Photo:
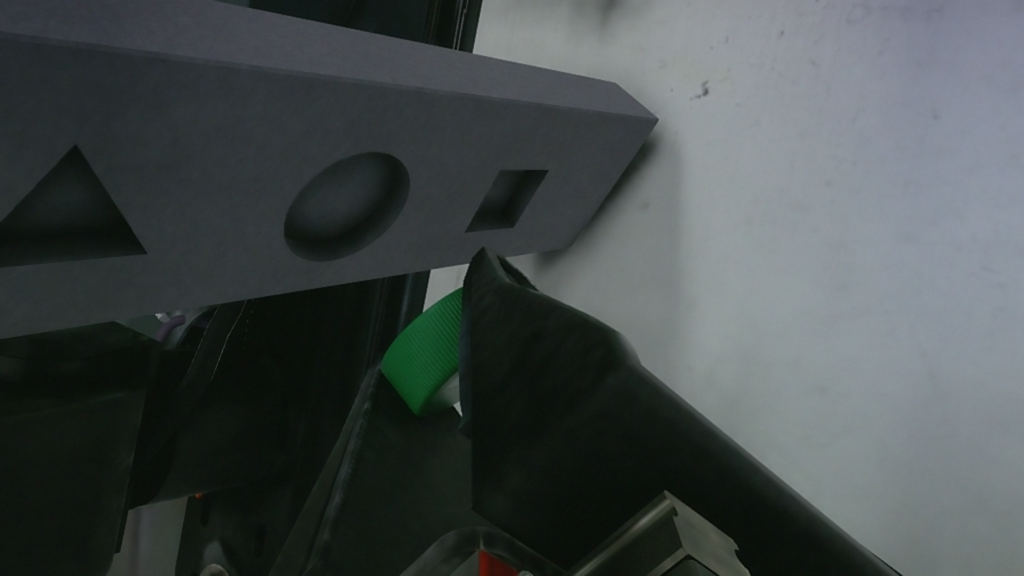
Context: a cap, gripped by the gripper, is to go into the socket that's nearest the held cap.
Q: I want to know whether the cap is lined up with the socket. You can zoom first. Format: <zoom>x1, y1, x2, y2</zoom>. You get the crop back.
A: <zoom>150, 90, 570, 510</zoom>
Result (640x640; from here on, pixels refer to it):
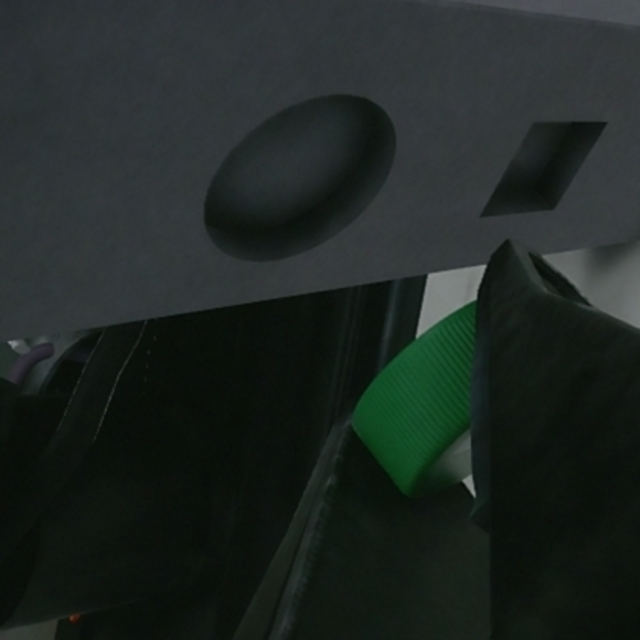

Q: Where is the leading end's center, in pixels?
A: (442, 361)

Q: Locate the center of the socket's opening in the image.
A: (305, 182)

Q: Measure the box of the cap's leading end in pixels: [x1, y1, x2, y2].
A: [351, 287, 526, 433]

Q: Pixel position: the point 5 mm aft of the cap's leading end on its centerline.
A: (464, 389)

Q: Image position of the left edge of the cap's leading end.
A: (355, 431)

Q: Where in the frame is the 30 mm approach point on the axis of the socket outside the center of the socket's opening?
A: (410, 313)

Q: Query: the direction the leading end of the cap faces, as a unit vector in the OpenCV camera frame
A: [-0.63, -0.73, 0.27]

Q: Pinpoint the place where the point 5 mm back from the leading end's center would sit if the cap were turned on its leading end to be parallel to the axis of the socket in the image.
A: (463, 388)

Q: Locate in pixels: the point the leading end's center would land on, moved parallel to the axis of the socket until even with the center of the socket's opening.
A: (290, 171)

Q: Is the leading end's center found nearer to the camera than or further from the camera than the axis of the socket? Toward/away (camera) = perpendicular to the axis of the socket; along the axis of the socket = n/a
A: Nearer

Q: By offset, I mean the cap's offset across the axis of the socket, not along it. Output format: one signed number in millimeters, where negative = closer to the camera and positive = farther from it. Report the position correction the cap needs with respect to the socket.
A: 4.5

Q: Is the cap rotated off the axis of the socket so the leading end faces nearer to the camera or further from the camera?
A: Nearer

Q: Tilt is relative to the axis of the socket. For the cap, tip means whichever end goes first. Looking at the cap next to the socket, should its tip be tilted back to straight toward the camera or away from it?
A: Its tip should be tilted back away from the camera.
